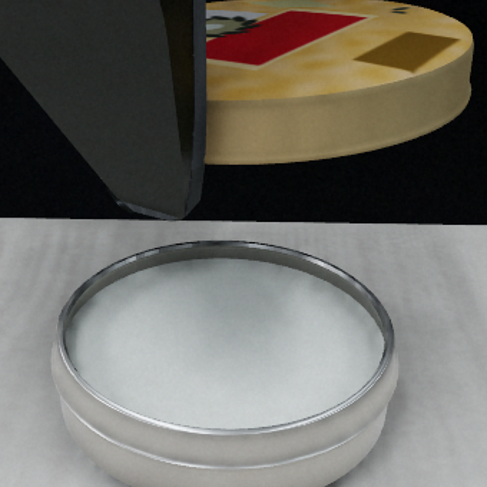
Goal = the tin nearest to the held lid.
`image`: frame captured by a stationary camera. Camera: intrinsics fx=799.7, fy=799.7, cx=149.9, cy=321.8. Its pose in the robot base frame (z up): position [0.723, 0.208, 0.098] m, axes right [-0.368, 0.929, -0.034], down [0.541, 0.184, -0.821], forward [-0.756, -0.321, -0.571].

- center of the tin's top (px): (222, 320)
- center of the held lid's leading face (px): (258, 92)
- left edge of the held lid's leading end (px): (65, 101)
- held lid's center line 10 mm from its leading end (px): (258, 33)
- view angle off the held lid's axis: 74 degrees
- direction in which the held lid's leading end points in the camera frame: [0.08, 0.85, 0.53]
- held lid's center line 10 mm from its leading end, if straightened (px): (261, 34)
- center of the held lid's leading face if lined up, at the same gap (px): (226, 110)
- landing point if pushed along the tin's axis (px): (250, 295)
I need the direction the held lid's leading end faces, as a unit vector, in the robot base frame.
[0.03, 0.06, -1.00]
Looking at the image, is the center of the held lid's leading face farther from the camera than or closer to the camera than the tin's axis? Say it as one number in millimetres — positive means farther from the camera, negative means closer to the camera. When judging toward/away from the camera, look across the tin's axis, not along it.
9.1
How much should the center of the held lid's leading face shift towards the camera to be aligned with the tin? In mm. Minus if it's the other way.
9.1
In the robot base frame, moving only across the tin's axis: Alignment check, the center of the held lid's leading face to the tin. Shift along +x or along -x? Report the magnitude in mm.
10.2 mm +x
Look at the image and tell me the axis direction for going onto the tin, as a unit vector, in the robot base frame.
[0.00, 0.00, -1.00]
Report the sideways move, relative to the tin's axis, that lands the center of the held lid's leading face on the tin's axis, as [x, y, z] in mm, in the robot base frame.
[10.2, -2.8, 0.0]
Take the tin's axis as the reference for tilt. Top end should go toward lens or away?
toward
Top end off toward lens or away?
away
